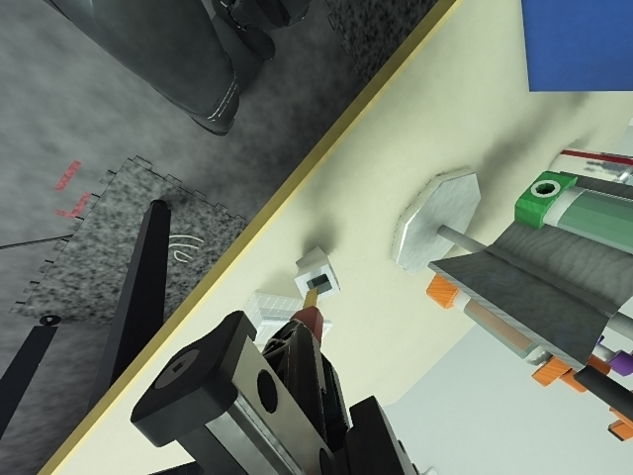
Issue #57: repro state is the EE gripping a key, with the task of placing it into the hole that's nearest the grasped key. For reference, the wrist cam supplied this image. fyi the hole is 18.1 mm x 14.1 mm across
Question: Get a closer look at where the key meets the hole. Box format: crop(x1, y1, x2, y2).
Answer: crop(270, 240, 370, 340)
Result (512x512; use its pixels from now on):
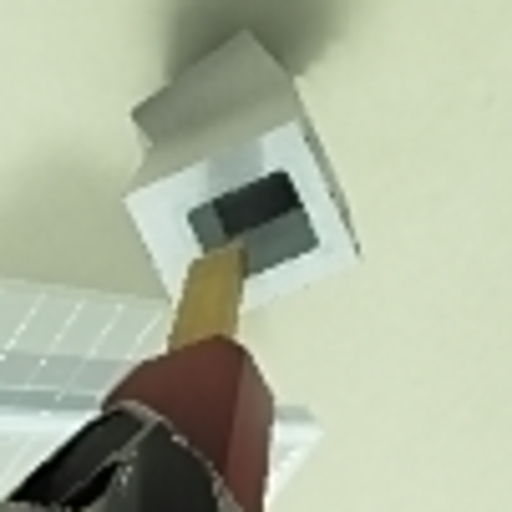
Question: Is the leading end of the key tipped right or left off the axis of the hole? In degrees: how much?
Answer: right, 2°
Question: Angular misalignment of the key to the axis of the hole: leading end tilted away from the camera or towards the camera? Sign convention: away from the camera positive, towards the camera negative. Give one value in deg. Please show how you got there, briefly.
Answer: Leading end at [220, 253]
30 mm back along its center line: [192, 380]
If it were straight, that would be at [207, 325]
The difference has a component of 60.7 px away from the camera
At about 7.85 px/mm, that's 60.7 / 7.85 = 7.7 mm
Its back end leans asin(7.7 / 30) = 15° that way, so its leading end points towards the camera
Answer: -15
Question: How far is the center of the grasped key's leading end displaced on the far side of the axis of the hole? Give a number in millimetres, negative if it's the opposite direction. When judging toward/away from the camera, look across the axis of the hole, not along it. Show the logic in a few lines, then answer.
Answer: Leading end at [220, 253], hole at [252, 229]
Gap along the axis ≈ 9.3 mm
Pushed straight in, it lands at [223, 235]
Its miss has a component of 10.5 px away from the camera
Scale that way ≈ 6.14 px/mm
Offset = 10.5 / 6.14 = 1.7 mm
Answer: +1.7
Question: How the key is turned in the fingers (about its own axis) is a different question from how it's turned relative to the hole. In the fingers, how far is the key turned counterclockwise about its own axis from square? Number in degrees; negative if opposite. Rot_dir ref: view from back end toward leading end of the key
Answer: -1
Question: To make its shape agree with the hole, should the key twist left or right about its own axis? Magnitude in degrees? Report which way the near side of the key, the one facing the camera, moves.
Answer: right, 1°
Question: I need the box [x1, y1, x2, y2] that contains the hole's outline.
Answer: [183, 166, 322, 291]
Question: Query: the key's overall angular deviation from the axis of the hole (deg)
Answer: 15°
